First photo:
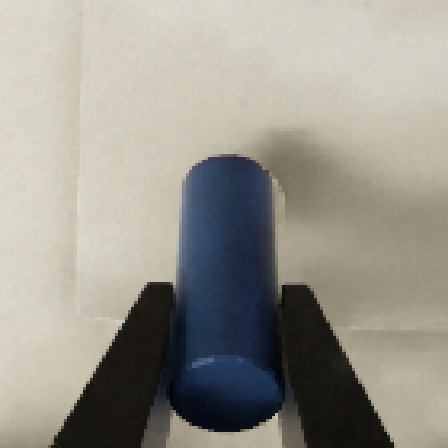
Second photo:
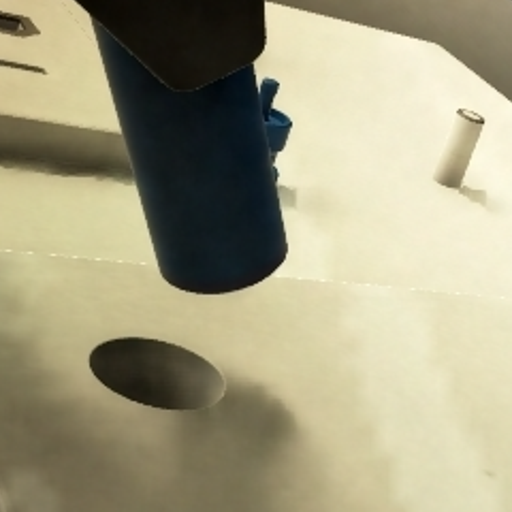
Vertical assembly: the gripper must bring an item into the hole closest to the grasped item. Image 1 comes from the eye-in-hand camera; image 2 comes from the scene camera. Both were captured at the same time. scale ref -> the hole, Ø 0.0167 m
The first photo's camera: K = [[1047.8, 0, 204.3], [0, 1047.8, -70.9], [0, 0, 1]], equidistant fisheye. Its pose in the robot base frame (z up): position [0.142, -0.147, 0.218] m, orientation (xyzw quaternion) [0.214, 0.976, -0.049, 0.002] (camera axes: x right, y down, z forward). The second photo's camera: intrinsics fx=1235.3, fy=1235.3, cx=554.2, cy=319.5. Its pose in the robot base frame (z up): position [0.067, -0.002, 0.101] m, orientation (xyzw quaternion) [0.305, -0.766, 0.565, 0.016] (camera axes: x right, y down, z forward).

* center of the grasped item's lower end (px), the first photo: [227, 190]
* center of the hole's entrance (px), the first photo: [239, 204]
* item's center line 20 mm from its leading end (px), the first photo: [227, 264]
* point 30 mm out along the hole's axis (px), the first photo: [241, 235]
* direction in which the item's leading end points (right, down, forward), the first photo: [0.02, -0.38, 0.93]
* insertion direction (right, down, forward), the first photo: [0.02, 0.09, 1.00]
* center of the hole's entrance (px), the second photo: [159, 372]
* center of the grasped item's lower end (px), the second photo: [224, 258]
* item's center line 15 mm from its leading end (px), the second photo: [200, 156]
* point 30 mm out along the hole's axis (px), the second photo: [223, 159]
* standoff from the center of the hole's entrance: 15.8 mm
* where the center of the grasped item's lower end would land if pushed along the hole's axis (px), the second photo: [191, 363]
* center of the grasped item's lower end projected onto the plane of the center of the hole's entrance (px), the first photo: [228, 177]

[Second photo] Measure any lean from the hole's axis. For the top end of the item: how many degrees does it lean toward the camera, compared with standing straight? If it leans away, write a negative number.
+14°

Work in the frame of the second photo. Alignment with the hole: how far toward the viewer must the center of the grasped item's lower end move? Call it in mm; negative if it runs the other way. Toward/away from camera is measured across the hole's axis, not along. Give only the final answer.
4.4

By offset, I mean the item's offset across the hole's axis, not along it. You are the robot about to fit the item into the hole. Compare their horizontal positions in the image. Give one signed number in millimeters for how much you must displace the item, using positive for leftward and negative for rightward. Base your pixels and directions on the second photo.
+3.6 mm

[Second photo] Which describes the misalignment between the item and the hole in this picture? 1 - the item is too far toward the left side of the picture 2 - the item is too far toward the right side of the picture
2

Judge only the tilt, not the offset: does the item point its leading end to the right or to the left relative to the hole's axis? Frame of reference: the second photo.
right

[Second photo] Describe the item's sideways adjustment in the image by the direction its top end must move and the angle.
Right, 24°
